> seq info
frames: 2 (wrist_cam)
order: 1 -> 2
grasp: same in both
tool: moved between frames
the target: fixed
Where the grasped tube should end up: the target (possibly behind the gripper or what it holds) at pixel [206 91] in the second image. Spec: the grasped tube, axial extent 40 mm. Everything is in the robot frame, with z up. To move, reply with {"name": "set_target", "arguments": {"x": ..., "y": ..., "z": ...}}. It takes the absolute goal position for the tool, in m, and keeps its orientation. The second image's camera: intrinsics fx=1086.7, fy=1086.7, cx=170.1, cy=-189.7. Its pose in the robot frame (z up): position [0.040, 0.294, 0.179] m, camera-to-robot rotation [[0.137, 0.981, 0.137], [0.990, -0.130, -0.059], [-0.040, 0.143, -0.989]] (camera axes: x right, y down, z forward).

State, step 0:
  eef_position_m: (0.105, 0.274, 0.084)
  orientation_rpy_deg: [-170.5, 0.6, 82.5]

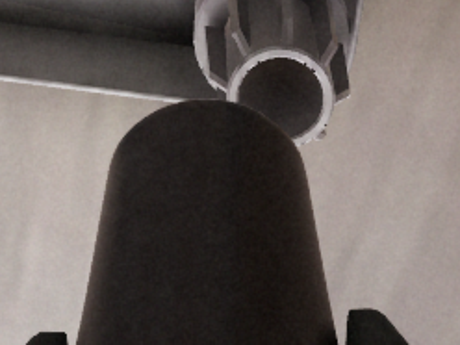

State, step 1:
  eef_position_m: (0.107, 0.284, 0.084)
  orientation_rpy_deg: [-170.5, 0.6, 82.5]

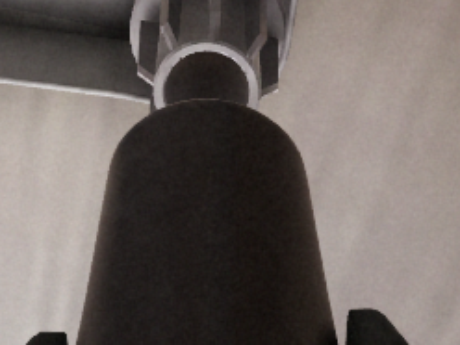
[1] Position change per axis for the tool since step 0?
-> (0.002, 0.010, 0.000)
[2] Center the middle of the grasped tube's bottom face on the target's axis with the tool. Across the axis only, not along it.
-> {"name": "set_target", "arguments": {"x": 0.105, "y": 0.284, "z": 0.084}}
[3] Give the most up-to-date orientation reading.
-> [-170.5, 0.6, 82.5]
